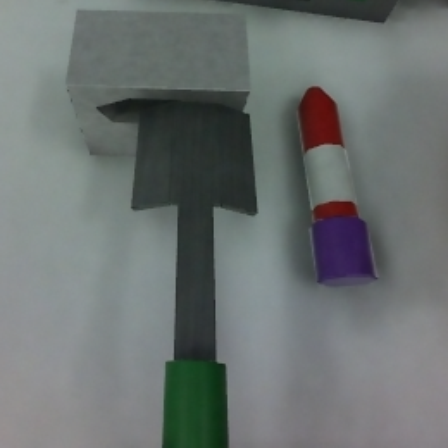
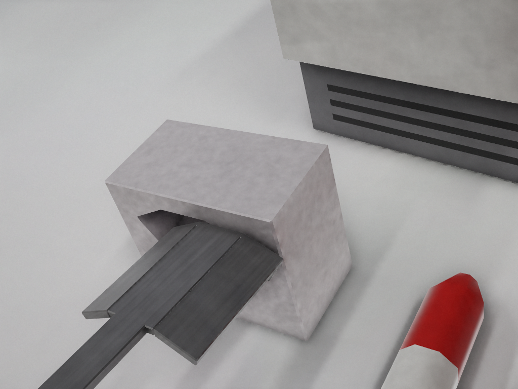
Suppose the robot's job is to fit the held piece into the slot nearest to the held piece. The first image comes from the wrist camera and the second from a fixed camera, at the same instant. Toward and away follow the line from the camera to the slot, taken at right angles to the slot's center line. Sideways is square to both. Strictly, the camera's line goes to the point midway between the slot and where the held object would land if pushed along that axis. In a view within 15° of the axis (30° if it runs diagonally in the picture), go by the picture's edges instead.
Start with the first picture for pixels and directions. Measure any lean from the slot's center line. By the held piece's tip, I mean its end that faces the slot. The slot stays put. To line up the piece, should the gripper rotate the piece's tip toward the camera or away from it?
Rotate the tip 7° toward the camera.

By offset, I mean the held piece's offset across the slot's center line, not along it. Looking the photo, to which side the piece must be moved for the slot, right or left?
Left

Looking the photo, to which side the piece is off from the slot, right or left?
Right

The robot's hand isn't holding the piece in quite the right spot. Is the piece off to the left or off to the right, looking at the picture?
It's off to the right.

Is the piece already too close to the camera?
Yes

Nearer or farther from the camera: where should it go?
farther
